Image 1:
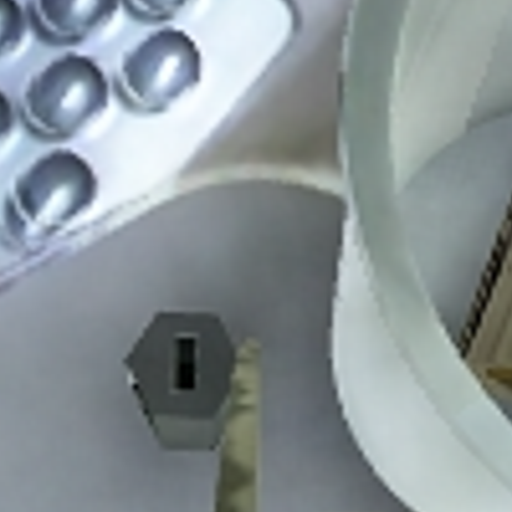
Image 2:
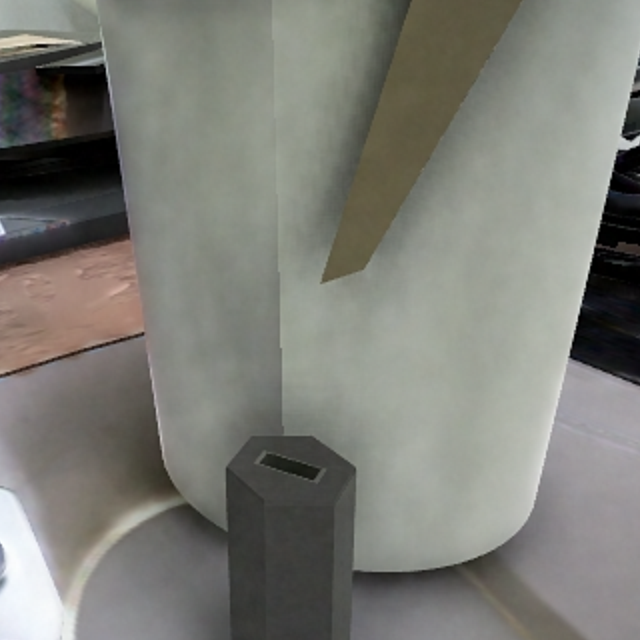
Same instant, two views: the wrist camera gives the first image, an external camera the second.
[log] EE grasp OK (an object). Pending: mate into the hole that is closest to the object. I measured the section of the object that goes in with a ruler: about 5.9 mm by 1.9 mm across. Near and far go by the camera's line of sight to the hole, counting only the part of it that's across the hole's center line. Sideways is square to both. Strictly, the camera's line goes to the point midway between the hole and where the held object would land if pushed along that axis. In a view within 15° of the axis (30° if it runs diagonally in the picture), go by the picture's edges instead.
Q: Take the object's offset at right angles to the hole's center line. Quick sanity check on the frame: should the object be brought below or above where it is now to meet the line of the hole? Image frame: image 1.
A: Above
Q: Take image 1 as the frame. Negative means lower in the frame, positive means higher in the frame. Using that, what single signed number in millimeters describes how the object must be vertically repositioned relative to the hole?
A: +2 mm
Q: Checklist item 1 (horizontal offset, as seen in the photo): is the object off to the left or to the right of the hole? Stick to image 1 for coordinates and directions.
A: Right
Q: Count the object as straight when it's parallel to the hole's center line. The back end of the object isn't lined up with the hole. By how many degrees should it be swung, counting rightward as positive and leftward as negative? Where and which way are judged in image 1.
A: +2°
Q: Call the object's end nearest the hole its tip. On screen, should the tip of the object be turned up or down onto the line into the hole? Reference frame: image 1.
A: down
